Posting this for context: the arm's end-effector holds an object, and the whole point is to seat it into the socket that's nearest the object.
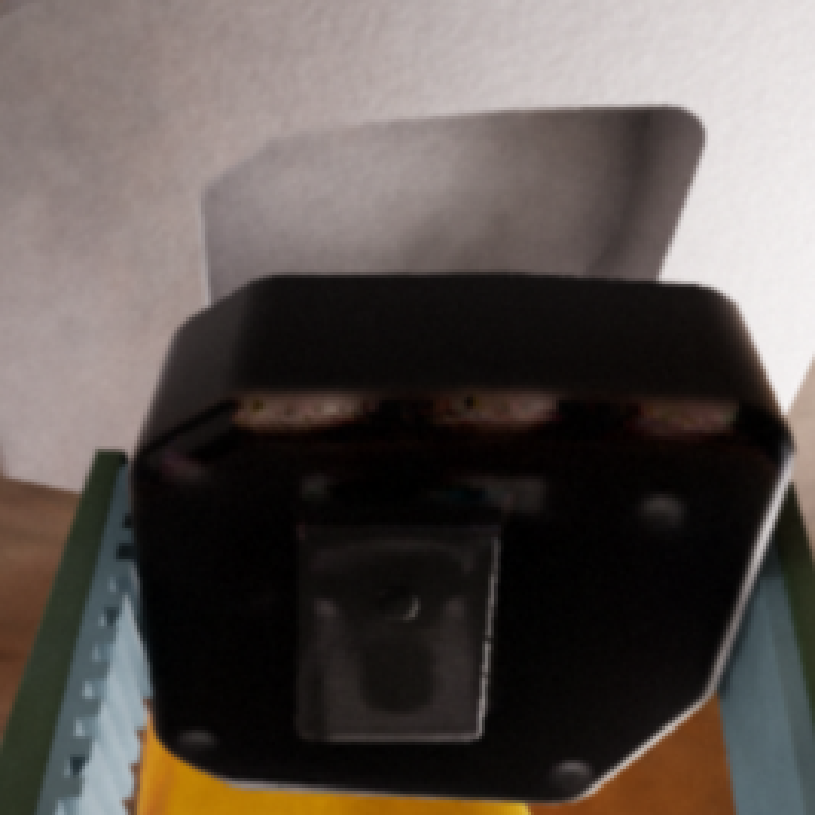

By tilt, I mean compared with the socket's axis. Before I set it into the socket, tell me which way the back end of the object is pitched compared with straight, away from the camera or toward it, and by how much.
Toward the camera by 15°

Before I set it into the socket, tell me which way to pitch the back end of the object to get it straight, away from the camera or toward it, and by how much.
Away from the camera by 15°

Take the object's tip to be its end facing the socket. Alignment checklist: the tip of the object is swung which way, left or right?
right

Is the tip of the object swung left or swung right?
It's swung right.

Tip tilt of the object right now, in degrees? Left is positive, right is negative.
-7°

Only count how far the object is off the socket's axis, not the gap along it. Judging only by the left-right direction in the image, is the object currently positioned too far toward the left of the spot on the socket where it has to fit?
Yes
